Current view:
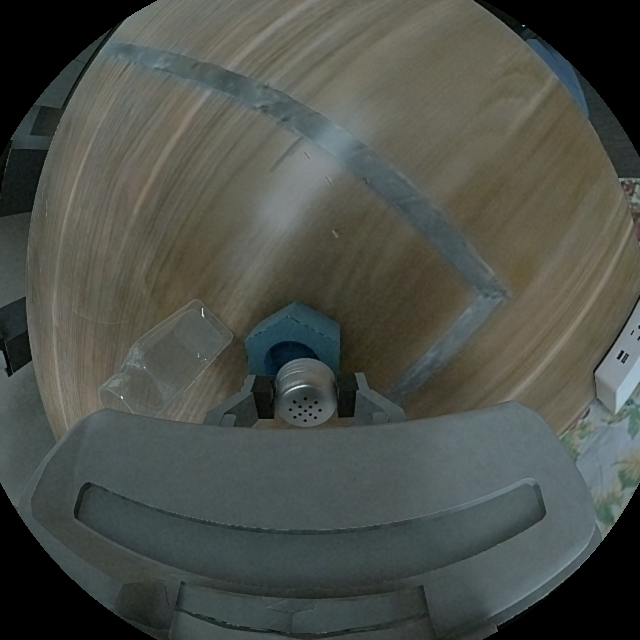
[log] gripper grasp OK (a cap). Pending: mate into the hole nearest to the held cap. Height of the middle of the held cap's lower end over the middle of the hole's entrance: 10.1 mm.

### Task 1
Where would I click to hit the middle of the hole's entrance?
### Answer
[292, 366]
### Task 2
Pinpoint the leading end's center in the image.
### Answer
[305, 383]
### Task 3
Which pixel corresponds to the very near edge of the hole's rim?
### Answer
[298, 342]
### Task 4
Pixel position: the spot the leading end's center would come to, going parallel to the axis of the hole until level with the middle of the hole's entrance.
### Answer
[307, 373]
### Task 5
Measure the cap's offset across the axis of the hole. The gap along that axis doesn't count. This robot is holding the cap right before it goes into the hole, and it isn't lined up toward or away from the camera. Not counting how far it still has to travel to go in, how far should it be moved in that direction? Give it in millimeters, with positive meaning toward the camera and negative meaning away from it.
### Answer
+1.6 mm
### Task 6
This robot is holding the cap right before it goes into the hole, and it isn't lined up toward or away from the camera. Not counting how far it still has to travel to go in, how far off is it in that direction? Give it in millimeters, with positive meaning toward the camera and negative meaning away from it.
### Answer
-1.6 mm
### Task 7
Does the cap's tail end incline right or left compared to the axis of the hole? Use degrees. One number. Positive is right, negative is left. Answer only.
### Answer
6
